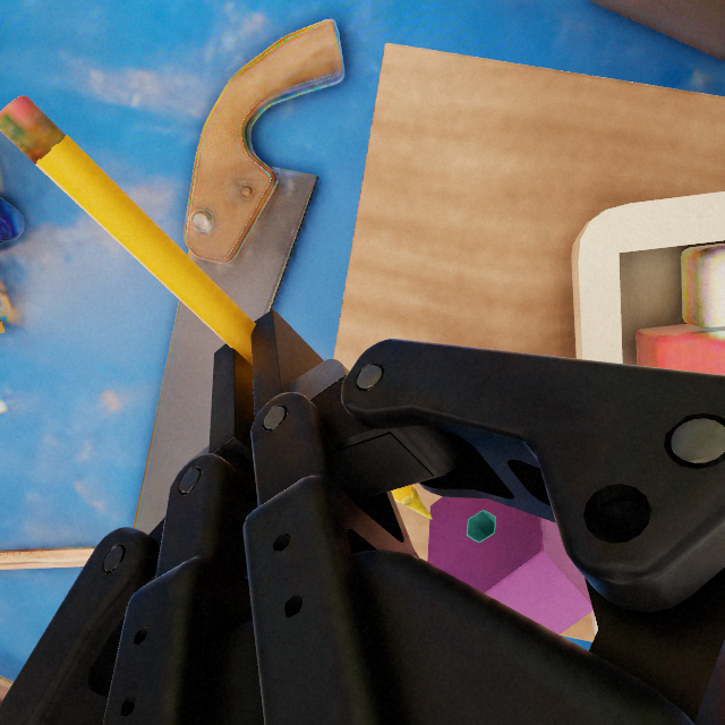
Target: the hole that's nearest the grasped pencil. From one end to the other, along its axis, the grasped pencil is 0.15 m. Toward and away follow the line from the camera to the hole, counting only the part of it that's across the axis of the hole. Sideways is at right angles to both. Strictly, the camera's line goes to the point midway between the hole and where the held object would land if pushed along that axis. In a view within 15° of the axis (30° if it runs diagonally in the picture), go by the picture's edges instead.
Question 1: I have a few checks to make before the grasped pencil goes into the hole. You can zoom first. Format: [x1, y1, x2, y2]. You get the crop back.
[380, 440, 540, 600]
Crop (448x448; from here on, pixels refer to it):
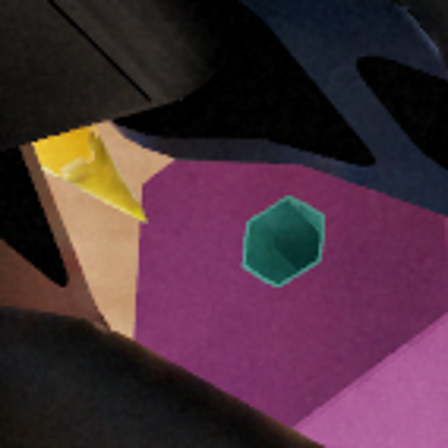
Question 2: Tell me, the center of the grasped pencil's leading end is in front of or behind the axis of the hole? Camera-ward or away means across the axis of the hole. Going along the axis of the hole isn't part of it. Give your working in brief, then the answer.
Leading end at (145, 220), hole at (283, 240)
Gap along the axis ≈ 15.8 mm
Pushed straight in, it lands at (210, 281)
Its miss has a component of 25.8 px away from the viewer
Scale that way ≈ 7.13 px/mm
Offset = 25.8 / 7.13 = 3.6 mm
Final answer: Behind
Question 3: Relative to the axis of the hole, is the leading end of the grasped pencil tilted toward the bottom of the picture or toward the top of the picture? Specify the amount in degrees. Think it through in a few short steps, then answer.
Leading end at (145, 220)
10 mm back along its center line: (100, 176)
If it were straight, that would be at (101, 179)
The difference has a component of 1.1 px toward the top of the picture
At about 9.14 px/mm, that's 1.1 / 9.14 = 0.1 mm
Its tail end leans asin(0.1 / 10) = 1° that way, so its leading end points toward the bottom of the picture
Final answer: 1° down
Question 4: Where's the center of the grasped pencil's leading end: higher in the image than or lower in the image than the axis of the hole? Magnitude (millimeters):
9.4 mm lower
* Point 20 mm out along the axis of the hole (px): (203, 159)
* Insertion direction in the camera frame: [0.56, 0.61, 0.56]
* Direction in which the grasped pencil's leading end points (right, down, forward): [0.57, 0.63, 0.53]
